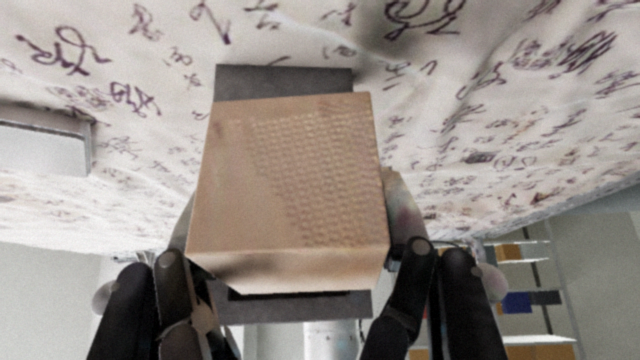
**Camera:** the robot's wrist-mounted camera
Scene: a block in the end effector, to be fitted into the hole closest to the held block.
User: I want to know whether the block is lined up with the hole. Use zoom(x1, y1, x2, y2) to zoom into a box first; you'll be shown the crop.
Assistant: zoom(140, 60, 440, 360)
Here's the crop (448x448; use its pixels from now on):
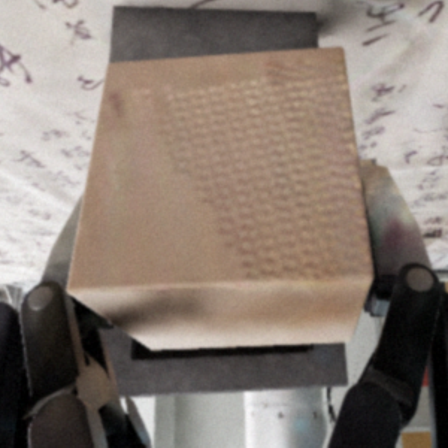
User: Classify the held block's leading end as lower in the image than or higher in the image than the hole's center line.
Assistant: higher
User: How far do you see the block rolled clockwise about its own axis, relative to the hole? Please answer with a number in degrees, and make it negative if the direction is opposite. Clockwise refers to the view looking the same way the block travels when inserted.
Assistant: 1
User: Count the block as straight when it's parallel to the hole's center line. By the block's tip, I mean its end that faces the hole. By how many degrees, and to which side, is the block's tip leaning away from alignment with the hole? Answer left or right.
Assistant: 10 degrees, right
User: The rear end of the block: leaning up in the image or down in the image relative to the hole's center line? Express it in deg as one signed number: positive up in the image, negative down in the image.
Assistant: 10
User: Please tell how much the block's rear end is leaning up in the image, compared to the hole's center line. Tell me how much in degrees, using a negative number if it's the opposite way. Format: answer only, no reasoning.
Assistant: 10
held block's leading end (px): [249, 251]
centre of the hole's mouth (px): [223, 265]
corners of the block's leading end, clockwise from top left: [165, 177], [334, 167], [352, 342], [150, 350]
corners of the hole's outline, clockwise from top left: [138, 184], [302, 183], [313, 352], [130, 360]
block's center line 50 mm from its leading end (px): [226, 174]
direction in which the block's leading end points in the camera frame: [0.07, 0.49, 0.87]
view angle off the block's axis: 22°
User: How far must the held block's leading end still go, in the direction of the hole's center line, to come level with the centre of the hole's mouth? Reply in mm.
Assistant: Unclear from nearly end-on: roughly 15 to 34 mm. A side view would settle it.
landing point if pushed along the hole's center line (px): [246, 261]
